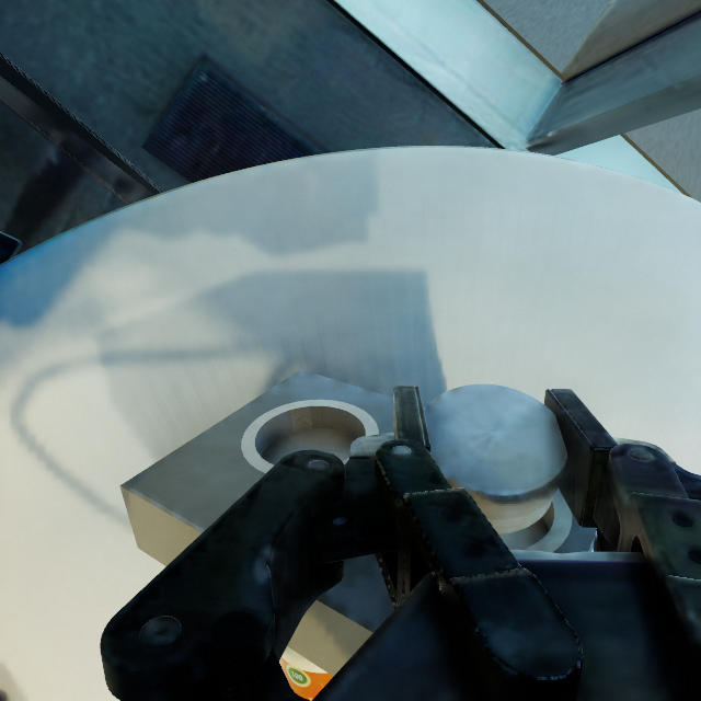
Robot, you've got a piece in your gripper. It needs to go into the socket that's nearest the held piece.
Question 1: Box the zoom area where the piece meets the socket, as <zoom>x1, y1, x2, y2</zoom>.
<zoom>320, 410, 580, 670</zoom>
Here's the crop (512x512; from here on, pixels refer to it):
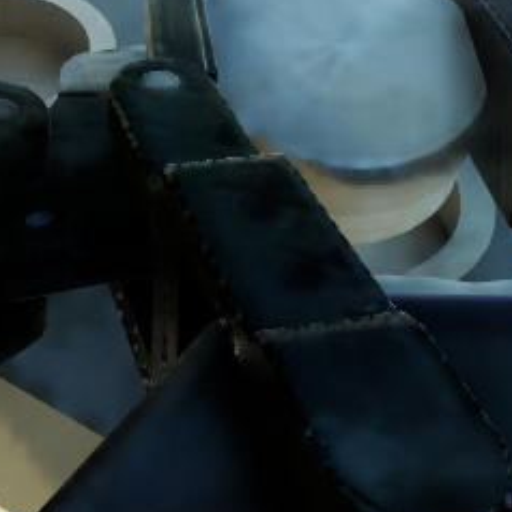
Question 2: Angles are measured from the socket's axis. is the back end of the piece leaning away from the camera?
no
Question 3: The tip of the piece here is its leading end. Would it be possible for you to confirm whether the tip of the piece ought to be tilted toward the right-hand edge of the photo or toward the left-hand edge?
It ought to be tilted toward the right-hand edge.
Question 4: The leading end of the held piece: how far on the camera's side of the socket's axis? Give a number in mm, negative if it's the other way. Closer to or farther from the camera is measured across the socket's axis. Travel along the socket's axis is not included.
5
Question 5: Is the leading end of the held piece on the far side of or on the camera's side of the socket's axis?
Camera's side
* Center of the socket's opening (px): (321, 181)
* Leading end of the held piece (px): (323, 128)
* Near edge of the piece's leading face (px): (314, 241)
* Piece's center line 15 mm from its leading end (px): (334, 60)
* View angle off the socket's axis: 49°
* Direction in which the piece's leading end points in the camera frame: [0.05, 0.77, 0.64]
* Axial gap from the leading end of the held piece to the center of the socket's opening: 14 mm
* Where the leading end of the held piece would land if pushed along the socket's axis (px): (319, 205)
